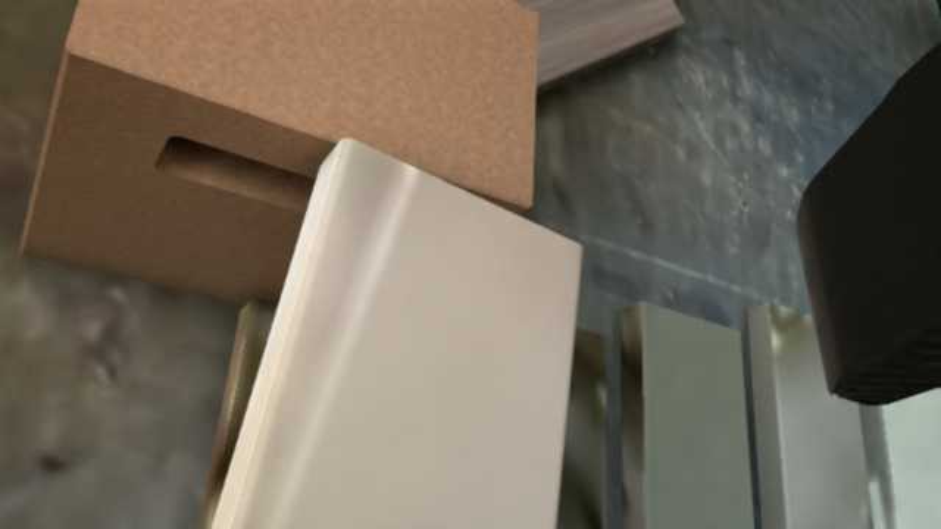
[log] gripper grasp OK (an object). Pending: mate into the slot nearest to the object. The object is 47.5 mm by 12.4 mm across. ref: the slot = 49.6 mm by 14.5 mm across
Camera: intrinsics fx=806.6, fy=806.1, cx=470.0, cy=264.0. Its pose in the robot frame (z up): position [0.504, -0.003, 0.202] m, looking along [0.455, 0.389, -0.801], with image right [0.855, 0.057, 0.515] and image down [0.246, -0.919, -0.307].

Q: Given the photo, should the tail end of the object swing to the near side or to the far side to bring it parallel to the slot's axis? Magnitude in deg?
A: 6° to the far side

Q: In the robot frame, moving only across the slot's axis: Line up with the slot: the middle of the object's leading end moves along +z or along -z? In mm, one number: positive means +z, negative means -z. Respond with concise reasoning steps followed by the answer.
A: Move right ≈ -28.0 mm, along [0.93, 0.00, 0.37]
Move to the far side ≈ 12.2 mm, along [0.37, 0.00, -0.93]
z: -28.0 × 0.37 + 12.2 × -0.93 = -21.7 mm
So: -21.7

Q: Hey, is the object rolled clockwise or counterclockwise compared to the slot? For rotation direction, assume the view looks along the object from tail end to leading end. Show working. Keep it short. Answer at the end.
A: Across its leading end, its midline runs from [330, 152] to [567, 259]
Matched to the slot, that would run from [331, 150] to [564, 260]
So it's rolled about 2° counterclockwise
So: counterclockwise

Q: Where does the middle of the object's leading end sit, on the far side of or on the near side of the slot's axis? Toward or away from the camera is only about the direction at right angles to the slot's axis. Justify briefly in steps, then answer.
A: Leading end at [456, 209], slot at [299, 193]
Gap along the axis ≈ 5.3 mm
Pushed straight in, it lands at [458, 182]
Its miss has a component of 31.4 px to the near side
Scale that way ≈ 2.58 px/mm
Offset = 31.4 / 2.58 = 12.2 mm
So: near side

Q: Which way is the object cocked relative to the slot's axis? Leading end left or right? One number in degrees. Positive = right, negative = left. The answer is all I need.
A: 6

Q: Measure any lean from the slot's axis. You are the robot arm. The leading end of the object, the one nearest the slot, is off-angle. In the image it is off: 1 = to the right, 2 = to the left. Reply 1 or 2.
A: 1

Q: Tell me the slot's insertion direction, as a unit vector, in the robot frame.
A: [0.00, 1.00, 0.00]

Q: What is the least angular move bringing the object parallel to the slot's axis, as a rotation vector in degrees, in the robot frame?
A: [3, 0, 8]

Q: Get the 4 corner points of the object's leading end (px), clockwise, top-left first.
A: [344, 133], [587, 246], [547, 270], [316, 169]

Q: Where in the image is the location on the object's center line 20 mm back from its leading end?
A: [436, 311]

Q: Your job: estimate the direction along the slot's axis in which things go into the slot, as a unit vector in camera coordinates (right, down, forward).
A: [0.06, -0.92, 0.39]

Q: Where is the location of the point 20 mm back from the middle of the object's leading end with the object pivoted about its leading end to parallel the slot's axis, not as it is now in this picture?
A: [448, 318]

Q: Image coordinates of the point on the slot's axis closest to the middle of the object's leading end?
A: [295, 219]
